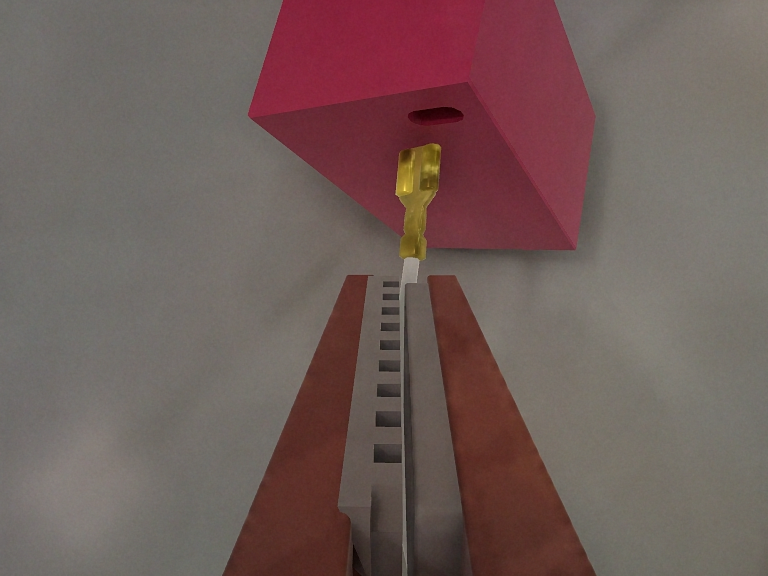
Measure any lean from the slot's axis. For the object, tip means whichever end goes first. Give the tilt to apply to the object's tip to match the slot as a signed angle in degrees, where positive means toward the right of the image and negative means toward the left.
+9.9°

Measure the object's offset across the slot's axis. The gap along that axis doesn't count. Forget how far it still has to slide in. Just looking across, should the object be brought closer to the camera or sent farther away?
closer

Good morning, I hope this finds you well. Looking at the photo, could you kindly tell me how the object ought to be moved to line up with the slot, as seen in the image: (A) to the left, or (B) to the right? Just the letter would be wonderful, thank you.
B

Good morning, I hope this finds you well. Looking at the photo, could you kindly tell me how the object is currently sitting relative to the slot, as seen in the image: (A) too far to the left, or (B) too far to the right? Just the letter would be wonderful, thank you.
A

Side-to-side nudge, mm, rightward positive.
1.3 mm
